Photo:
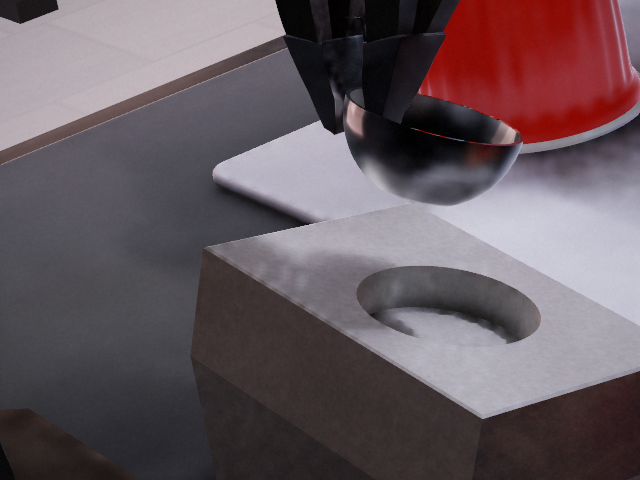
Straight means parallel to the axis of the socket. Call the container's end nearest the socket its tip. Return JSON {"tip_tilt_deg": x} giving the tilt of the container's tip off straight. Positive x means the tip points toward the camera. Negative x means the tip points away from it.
{"tip_tilt_deg": 8.0}
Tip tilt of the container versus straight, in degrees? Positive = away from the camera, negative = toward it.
-8.0°
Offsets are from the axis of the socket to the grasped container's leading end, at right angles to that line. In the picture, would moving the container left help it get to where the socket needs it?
No
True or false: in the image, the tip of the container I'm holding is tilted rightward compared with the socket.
False
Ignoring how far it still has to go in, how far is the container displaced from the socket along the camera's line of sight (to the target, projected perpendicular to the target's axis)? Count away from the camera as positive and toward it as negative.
+7.0 mm
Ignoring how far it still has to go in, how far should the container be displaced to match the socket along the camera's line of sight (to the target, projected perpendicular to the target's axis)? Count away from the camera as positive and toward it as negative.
-7.0 mm
